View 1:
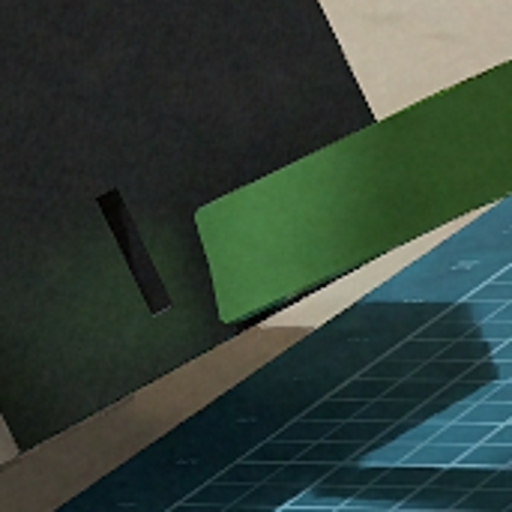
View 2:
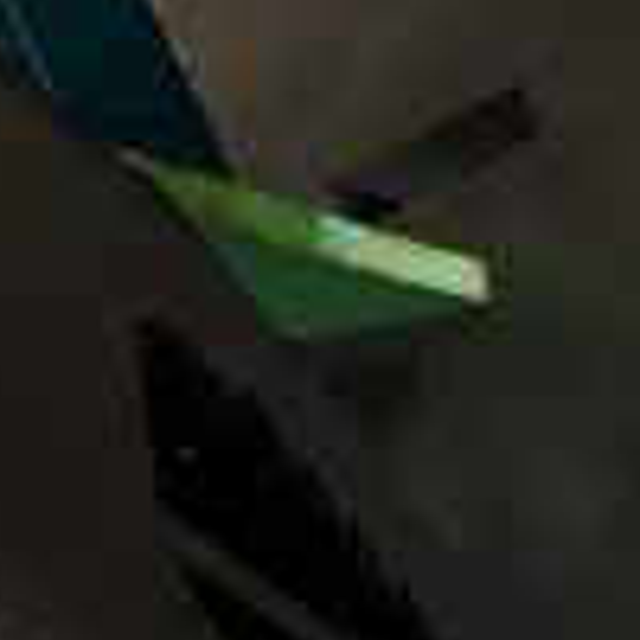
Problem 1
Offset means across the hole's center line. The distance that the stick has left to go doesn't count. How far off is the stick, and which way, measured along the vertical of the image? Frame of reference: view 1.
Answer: 3.6 mm toward the bottom
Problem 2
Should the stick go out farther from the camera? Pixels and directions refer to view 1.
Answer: No
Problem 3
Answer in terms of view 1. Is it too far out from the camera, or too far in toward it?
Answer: Too far out from the camera, 5.9 mm.
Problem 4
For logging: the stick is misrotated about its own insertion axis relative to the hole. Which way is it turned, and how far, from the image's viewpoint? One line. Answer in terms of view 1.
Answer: clockwise 15 degrees
